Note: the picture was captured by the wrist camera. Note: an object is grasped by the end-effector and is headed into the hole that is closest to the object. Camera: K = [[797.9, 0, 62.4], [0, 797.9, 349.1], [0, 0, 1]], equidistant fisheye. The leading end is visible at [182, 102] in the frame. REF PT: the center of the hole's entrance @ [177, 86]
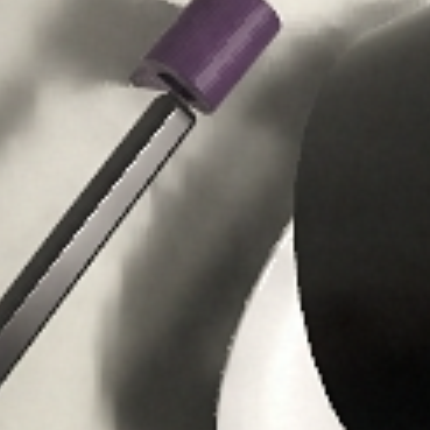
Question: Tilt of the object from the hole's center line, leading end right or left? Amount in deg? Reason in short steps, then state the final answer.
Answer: Leading end at [182, 102]
50 mm back along its center line: [54, 268]
If it were straight, that would be at [51, 265]
The difference has a component of 3.8 px right
At about 4.27 px/mm, that's 3.8 / 4.27 = 0.9 mm
Its rear end leans asin(0.9 / 50) = 1° that way, so its leading end points left
So: left, 1°
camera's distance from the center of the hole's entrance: 20.1 cm
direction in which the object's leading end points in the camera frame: [0.61, -0.79, -0.06]
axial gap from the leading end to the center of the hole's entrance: 4.1 mm
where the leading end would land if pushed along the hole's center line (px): [192, 89]
